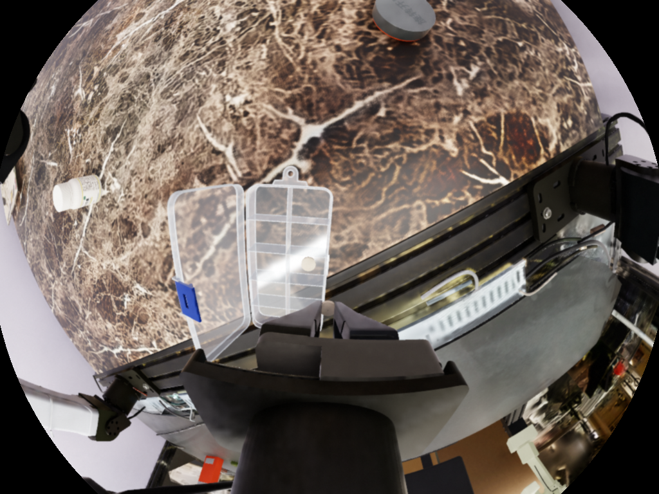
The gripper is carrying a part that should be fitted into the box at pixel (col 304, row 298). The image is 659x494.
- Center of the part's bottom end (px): (327, 306)
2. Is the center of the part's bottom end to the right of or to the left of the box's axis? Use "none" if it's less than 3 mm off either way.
Right
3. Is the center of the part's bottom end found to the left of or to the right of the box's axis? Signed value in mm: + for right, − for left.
18
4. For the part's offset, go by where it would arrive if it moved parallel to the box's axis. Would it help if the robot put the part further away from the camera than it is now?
Yes
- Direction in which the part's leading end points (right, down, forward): [0.00, -0.33, 0.95]
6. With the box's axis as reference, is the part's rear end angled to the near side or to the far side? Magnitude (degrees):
Hard to tell from this view: somewhere between 25° to the near side and 5° to the far side. I'd look again from closer, or from another side.
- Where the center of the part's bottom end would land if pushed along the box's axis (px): (328, 292)
